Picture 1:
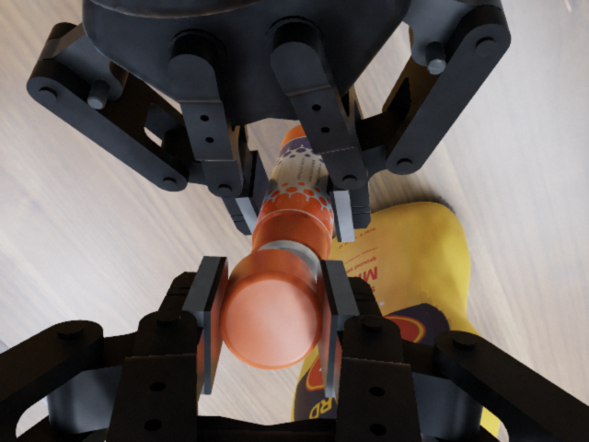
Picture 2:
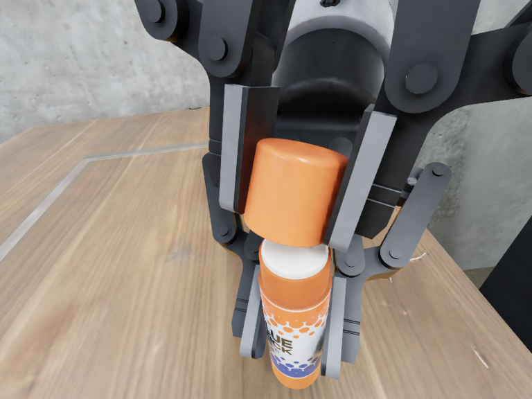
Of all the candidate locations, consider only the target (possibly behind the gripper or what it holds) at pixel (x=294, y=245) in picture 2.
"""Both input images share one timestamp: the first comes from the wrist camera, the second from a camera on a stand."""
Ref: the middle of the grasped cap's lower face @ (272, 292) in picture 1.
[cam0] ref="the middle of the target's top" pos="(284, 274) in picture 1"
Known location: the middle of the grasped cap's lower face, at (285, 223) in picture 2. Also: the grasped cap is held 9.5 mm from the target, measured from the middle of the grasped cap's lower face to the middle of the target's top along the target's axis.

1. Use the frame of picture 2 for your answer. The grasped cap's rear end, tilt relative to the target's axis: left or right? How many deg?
Right, 15°
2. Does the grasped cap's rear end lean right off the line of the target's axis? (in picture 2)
Yes
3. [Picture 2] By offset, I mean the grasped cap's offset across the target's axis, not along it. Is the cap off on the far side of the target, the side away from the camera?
Yes
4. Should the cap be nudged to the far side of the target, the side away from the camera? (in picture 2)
No
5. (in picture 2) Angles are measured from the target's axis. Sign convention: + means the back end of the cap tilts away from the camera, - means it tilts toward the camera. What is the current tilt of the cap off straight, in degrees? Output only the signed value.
+17
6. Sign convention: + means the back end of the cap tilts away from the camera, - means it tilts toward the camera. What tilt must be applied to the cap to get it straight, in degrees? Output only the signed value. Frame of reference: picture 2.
-17
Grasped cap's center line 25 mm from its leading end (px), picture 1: (271, 323)
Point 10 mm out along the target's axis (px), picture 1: (280, 294)
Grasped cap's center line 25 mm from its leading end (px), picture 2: (304, 147)
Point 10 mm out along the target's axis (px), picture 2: (293, 224)
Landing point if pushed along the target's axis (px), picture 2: (286, 243)
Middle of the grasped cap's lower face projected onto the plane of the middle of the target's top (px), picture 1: (276, 273)
